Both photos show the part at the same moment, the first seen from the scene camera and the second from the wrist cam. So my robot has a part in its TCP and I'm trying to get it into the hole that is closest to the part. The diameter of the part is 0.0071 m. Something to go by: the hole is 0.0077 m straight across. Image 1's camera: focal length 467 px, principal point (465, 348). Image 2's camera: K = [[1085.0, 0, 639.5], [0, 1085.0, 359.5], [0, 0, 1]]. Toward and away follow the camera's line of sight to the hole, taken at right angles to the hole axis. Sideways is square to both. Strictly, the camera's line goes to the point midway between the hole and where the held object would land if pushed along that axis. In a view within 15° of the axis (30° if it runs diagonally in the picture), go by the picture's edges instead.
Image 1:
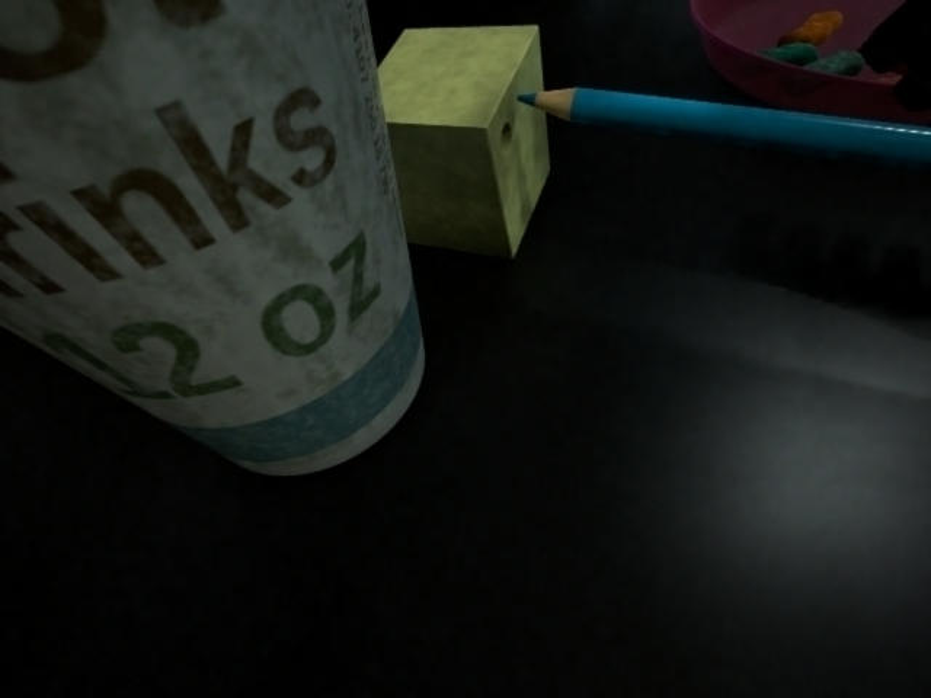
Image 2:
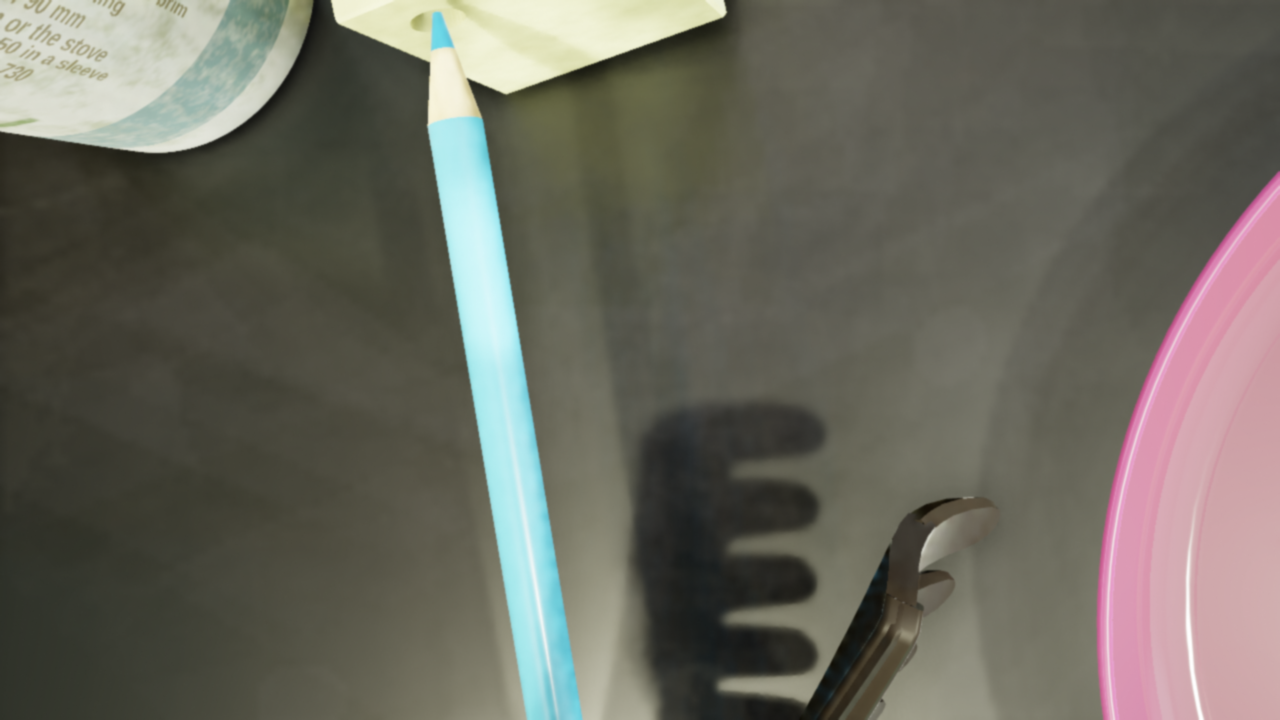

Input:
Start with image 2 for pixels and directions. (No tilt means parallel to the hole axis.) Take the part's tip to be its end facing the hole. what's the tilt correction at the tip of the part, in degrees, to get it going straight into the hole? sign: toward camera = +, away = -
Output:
-4°
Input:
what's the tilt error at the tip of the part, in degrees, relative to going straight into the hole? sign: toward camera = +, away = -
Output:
+4°
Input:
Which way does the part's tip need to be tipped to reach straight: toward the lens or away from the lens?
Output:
Away from the lens, by 4°.
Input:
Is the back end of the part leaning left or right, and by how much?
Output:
Left, 3°
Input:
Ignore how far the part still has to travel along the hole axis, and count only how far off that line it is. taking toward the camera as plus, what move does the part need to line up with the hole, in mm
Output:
-9.3 mm
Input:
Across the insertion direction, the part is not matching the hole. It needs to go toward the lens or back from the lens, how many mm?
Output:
Back from the lens, 9.3 mm.
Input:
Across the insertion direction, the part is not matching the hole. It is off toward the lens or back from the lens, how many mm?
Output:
Toward the lens, 9.3 mm.
